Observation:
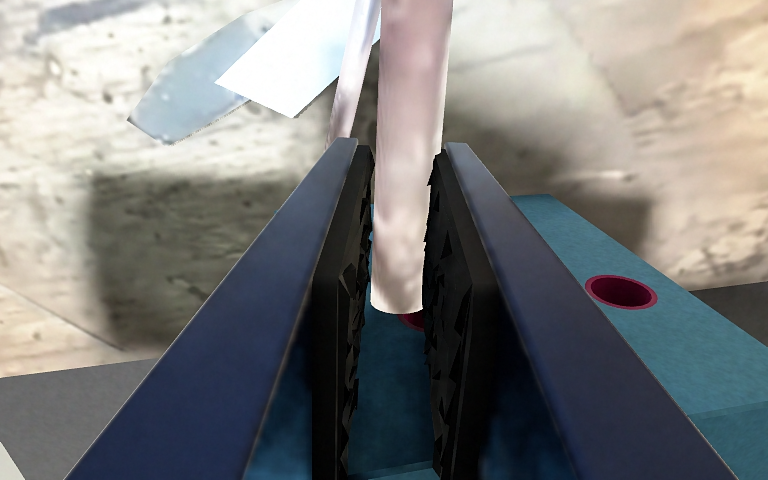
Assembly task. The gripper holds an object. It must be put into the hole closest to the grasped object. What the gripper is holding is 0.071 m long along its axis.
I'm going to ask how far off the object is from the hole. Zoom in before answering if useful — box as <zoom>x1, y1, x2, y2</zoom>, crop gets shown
<zoom>250, 100, 550, 400</zoom>
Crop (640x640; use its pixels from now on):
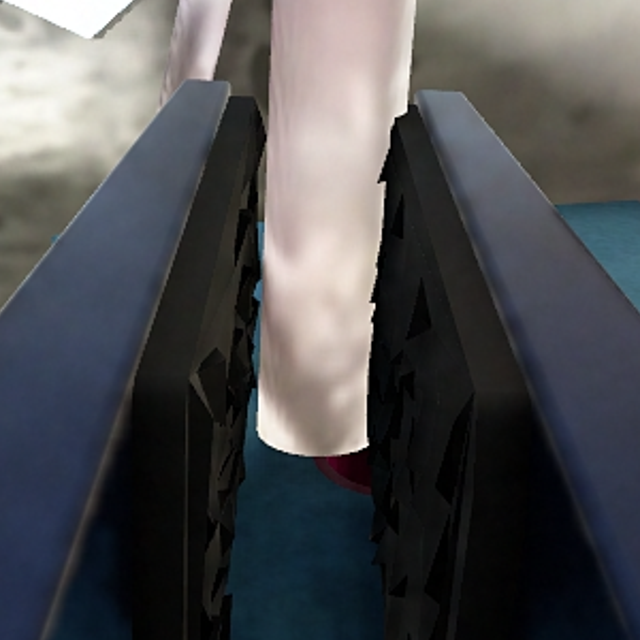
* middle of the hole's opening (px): (393, 453)
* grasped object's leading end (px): (318, 428)
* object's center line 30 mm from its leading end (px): (340, 66)
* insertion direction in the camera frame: [-0.03, 0.90, 0.44]
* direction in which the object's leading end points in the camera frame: [-0.04, 0.93, 0.37]
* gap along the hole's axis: 2.4 mm
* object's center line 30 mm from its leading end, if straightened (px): (338, 73)
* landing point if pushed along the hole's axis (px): (317, 452)
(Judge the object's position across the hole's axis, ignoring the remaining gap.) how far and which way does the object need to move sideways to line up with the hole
6.4 mm right
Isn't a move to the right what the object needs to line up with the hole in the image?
Yes
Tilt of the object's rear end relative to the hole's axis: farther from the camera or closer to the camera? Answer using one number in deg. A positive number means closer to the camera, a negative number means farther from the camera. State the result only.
-4
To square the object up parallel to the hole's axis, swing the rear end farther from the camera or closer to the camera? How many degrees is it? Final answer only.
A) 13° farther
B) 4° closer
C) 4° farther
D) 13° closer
B
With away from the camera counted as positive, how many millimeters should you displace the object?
0.9 mm
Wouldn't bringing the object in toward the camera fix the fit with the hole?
No
